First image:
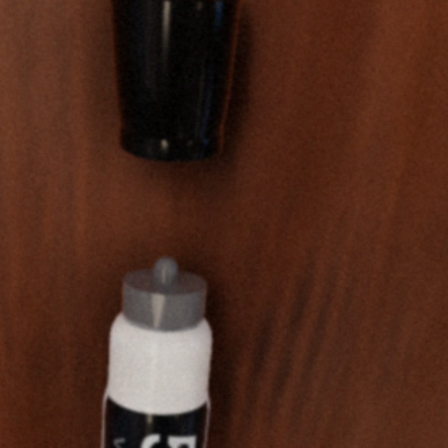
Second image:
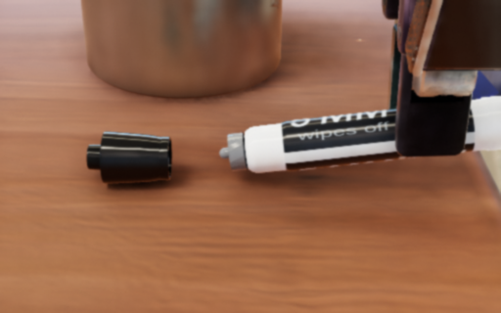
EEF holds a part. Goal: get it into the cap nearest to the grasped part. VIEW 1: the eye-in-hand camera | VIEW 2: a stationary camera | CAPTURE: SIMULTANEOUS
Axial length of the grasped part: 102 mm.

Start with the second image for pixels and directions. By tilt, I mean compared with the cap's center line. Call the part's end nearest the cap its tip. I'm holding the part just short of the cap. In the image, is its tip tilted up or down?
Down
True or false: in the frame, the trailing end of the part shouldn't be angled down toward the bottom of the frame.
False
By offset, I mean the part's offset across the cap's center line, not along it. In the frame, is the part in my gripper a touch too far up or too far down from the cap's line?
up
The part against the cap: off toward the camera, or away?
toward the camera
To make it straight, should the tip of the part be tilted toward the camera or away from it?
The tip should be tilted 6° toward the camera.
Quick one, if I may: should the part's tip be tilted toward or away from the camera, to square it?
Toward
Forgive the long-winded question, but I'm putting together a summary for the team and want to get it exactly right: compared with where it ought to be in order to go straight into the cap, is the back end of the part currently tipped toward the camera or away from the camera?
Toward
